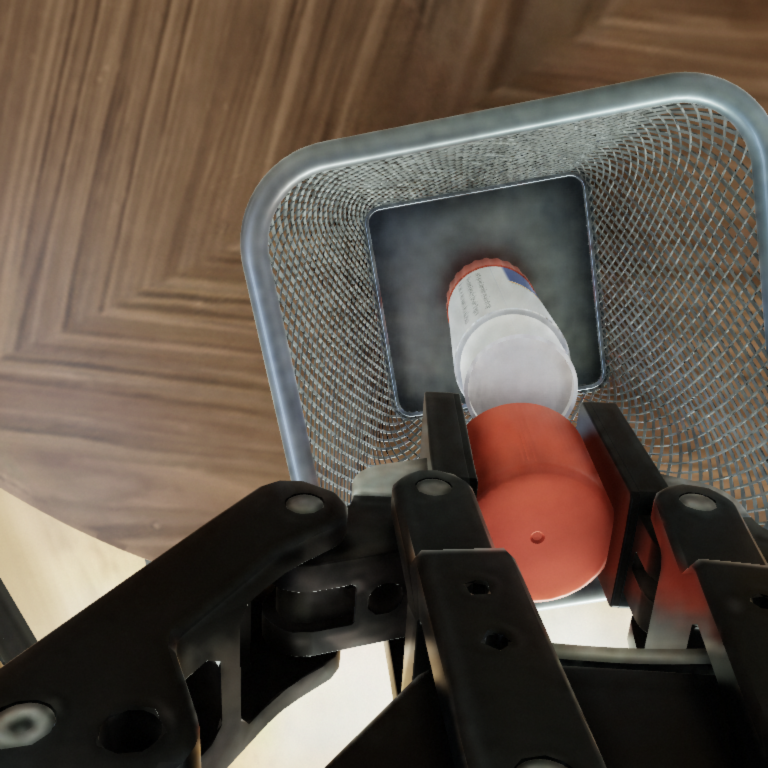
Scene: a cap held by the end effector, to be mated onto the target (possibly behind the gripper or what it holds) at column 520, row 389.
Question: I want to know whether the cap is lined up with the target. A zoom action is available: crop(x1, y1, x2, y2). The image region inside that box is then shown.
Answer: crop(340, 270, 660, 590)
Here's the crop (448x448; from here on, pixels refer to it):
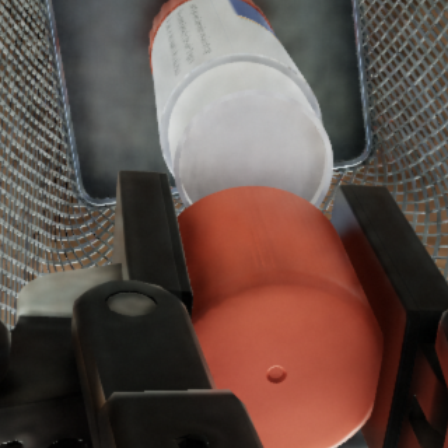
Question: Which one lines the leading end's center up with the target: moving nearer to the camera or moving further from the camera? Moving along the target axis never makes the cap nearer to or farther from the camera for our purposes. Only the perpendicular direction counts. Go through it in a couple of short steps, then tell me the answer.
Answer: Leading end at (247, 274), target at (253, 166)
Gap along the axis ≈ 13.5 mm
Pushed straight on, it lands at (238, 241)
Its miss has a component of 66.8 px further from the camera
Scale that way ≈ 6.48 px/mm
Offset = 66.8 / 6.48 = 10.3 mm
=> Nearer
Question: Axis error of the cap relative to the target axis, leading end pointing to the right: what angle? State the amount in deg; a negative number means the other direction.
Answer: 0
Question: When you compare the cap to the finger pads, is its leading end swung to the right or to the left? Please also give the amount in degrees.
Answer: 0 degrees
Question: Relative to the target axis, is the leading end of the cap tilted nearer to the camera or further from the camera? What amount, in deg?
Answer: Nearer, 6 degrees
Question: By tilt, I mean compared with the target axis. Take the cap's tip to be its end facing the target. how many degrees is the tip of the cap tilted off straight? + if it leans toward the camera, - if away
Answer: +6°
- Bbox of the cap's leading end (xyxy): [150, 184, 345, 359]
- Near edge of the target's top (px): (229, 92)
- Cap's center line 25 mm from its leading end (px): (275, 371)
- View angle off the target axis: 17 degrees
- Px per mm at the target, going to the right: 7.0
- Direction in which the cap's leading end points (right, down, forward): [0.01, -0.37, 0.93]
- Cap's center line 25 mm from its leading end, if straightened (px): (269, 352)
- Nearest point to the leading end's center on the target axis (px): (263, 195)
